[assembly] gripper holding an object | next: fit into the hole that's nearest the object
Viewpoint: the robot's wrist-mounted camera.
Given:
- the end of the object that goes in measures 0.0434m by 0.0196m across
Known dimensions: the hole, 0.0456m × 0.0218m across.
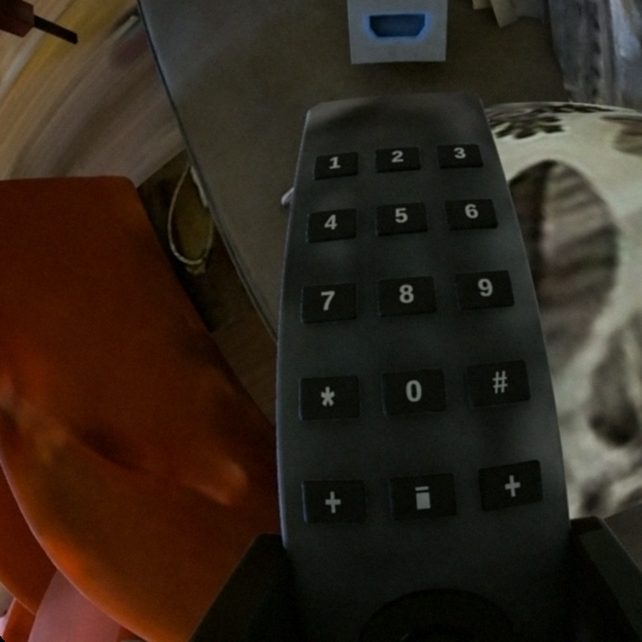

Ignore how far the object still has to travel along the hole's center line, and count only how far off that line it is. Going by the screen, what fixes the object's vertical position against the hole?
Bring it higher
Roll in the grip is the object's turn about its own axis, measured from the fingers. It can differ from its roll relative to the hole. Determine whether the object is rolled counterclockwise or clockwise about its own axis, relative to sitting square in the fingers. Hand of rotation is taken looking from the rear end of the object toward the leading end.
Clockwise
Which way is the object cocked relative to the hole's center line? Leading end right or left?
Left
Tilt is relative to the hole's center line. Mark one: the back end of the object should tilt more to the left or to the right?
left
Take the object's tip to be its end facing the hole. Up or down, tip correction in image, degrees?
Down 18°
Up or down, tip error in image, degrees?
Up 18°
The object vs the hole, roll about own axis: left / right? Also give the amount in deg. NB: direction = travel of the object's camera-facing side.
Left, 1°
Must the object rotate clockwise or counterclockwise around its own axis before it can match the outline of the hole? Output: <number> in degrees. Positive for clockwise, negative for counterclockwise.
1
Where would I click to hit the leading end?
(395, 124)
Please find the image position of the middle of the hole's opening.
(397, 26)
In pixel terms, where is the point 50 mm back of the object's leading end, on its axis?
(409, 294)
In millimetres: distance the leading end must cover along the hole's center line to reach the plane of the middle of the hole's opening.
Unclear from nearly end-on: roughly 213 to 246 mm. A look from the side would settle it.
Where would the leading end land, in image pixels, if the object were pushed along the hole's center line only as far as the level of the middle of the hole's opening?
(397, 33)
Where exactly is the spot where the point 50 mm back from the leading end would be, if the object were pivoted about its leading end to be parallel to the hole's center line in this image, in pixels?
(395, 238)
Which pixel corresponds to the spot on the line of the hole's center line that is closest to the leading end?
(395, 103)
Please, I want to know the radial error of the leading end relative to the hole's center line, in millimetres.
6 mm
